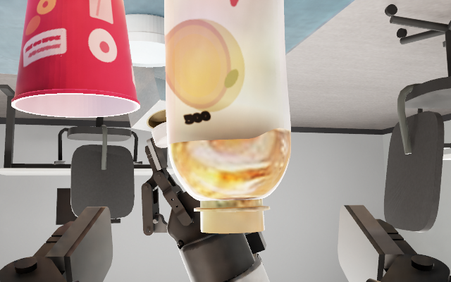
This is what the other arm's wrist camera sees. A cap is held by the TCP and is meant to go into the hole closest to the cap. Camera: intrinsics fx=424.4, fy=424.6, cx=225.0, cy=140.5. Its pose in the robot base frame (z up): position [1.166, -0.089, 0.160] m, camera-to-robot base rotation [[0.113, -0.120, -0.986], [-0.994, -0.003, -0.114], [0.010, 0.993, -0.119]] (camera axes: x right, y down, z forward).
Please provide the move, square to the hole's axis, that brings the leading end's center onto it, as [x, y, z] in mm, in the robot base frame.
[2.1, 0.5, -0.7]
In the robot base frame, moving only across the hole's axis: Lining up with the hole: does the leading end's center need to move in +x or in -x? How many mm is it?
Hard to tell from this view: somewhere between 6 mm -x and 5 mm +x. A closer look or another angle would help.
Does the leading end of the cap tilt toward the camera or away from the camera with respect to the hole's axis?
toward
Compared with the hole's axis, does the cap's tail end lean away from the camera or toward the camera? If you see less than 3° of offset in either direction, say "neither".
away
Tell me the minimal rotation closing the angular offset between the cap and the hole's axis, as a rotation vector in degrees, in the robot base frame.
[-3, 8, 3]
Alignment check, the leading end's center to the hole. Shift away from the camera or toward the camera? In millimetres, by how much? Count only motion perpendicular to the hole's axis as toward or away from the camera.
Can't tell exactly from this view: probably between 8 mm toward and 2 mm away. A closer look or another angle would help.
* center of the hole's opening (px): (165, 119)
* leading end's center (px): (167, 127)
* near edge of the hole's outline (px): (163, 110)
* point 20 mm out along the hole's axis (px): (169, 134)
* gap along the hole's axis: 10 mm
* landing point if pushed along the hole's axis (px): (165, 120)
